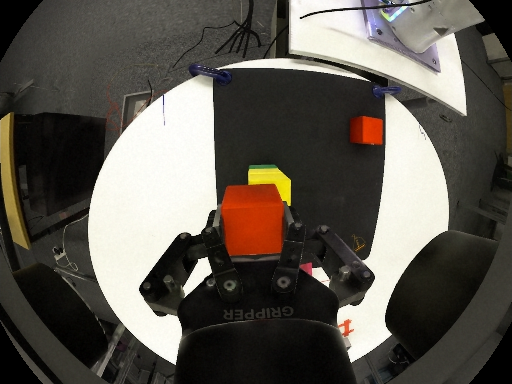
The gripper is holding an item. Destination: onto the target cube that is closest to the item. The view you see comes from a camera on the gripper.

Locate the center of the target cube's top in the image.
(270, 200)
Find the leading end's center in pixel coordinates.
(252, 206)
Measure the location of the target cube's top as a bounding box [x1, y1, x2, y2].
[249, 179, 290, 220]
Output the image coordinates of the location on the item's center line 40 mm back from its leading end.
(253, 226)
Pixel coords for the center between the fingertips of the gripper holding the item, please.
(252, 208)
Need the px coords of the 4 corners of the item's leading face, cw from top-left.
(226, 185), (275, 183), (275, 225), (230, 227)
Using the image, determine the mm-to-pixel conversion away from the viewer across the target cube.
0.8
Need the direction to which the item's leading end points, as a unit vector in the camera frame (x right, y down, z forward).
[-0.04, -0.36, 0.93]
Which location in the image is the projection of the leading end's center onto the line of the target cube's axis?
(273, 207)
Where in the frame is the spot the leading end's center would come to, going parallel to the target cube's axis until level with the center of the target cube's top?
(251, 199)
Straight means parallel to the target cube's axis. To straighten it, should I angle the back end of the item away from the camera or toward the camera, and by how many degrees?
Toward the camera, 8 degrees
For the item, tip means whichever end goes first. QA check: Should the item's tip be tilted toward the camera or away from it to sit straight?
The tip should be tilted 8° away from the camera.
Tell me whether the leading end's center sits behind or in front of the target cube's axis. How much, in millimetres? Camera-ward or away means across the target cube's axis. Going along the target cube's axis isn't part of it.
in front, 6 mm
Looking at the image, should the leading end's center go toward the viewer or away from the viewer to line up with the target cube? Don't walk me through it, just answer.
away
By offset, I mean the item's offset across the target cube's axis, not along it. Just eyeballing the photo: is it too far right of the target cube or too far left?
It's too far left.
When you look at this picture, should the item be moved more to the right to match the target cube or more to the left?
right
